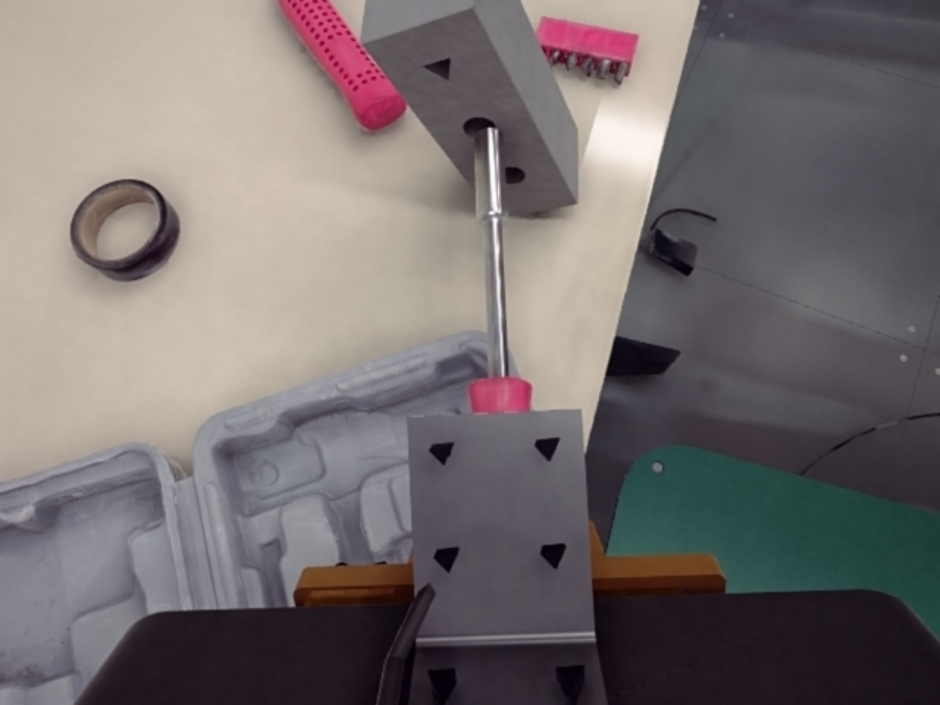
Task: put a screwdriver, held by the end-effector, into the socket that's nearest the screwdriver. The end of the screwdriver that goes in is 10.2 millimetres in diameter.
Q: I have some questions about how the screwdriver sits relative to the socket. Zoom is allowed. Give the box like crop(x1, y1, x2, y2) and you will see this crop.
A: crop(410, 100, 560, 250)
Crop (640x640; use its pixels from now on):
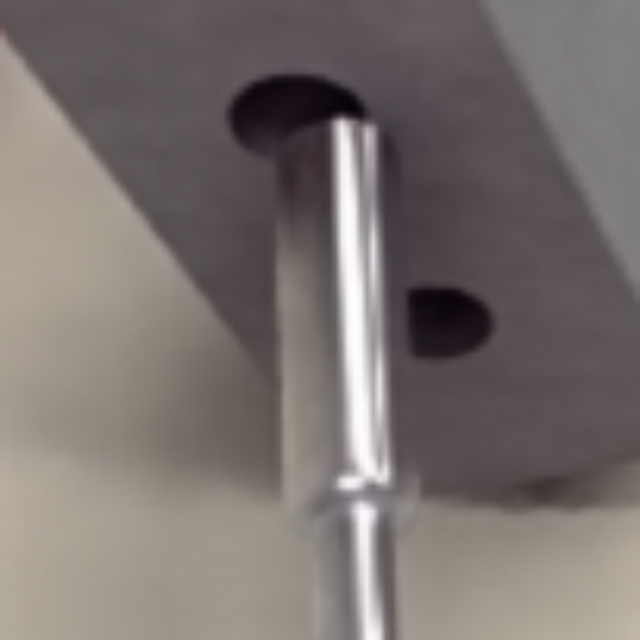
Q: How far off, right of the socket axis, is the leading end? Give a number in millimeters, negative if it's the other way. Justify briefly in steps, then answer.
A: Leading end at [337, 158], socket at [298, 121]
Gap along the axis ≈ 2.2 mm
Pushed straight in, it lands at [338, 135]
Its miss has a component of 41.0 px right
Scale that way ≈ 12.5 px/mm
Offset = 41.0 / 12.5 = 3.3 mm
Final answer: 3.3
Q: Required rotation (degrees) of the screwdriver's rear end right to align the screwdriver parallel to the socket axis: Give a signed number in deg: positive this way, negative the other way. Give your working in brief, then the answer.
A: Leading end at [337, 158]
30 mm back along its center line: [351, 485]
If it were straight, that would be at [320, 486]
The difference has a component of 30.9 px right
At about 13.07 px/mm, that's 30.9 / 13.07 = 2.4 mm
Its rear end leans asin(2.4 / 30) = 5° that way, so its leading end points left
Final answer: -5
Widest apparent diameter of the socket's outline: 142 px
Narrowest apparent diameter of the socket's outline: 92 px
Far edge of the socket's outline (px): [296, 166]
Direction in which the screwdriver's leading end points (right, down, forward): [-0.03, -0.94, 0.33]
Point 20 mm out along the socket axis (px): [286, 336]
